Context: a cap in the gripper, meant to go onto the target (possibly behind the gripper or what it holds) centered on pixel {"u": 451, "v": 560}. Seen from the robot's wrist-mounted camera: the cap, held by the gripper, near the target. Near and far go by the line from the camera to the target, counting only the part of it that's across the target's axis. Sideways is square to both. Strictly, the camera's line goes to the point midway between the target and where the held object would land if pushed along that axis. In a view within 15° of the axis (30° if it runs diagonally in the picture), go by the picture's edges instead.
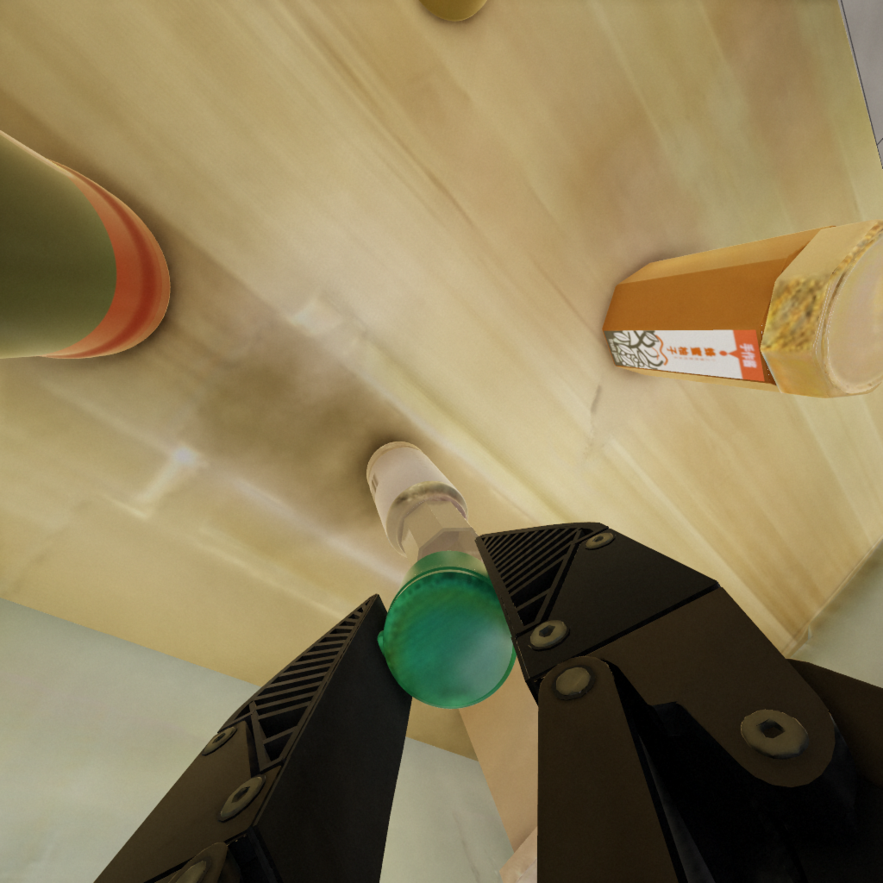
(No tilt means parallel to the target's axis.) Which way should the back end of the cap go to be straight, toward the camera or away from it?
Away from the camera, by 25°.

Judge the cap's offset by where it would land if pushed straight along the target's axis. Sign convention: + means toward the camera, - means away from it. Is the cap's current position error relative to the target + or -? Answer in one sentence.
The error is -.

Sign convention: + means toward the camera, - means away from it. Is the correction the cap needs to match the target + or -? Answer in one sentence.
The correction is +.

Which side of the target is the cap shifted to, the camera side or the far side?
The far side, 1.2 mm.

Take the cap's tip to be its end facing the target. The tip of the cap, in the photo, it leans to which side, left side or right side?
right

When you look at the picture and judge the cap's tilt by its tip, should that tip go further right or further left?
The tip should go further left.

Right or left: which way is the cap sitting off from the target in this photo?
left

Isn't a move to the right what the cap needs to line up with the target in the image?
Yes
